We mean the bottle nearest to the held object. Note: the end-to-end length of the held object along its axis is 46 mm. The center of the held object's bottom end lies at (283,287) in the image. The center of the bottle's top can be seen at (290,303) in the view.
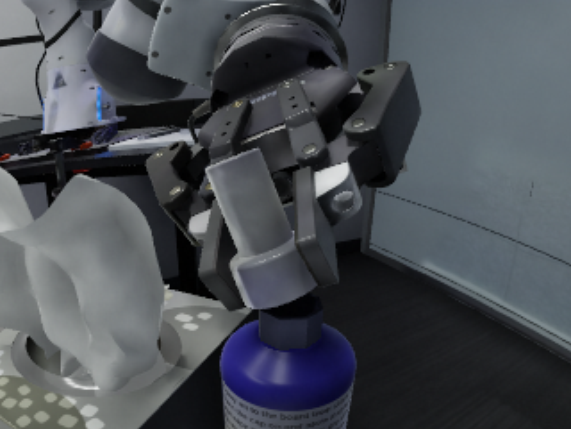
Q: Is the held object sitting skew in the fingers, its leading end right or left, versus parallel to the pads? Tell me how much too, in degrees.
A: 0°
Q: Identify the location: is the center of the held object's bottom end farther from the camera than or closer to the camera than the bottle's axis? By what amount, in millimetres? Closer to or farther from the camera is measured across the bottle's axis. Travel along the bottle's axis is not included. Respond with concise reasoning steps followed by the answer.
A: Leading end at (283,287), bottle at (290,303)
Gap along the axis ≈ 6.0 mm
Pushed straight on, it lands at (283,303)
Its miss has a component of 0.1 px closer to the camera
Scale that way ≈ 1.38 px/mm
Offset = 0.1 / 1.38 = 0.1 mm
Answer: Closer, 0.1 mm
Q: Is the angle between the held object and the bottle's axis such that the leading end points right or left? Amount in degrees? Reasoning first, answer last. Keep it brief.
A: Leading end at (283,287)
30 mm back along its center line: (250,205)
If it were straight, that would be at (286,200)
The difference has a component of 36.0 px left
At about 3.21 px/mm, that's 36.0 / 3.21 = 11.2 mm
Its top leans asin(11.2 / 30) = 22° that way, so its leading end points right
Answer: Right, 22°
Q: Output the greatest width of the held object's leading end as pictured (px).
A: 84 px
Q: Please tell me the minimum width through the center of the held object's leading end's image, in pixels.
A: 30 px
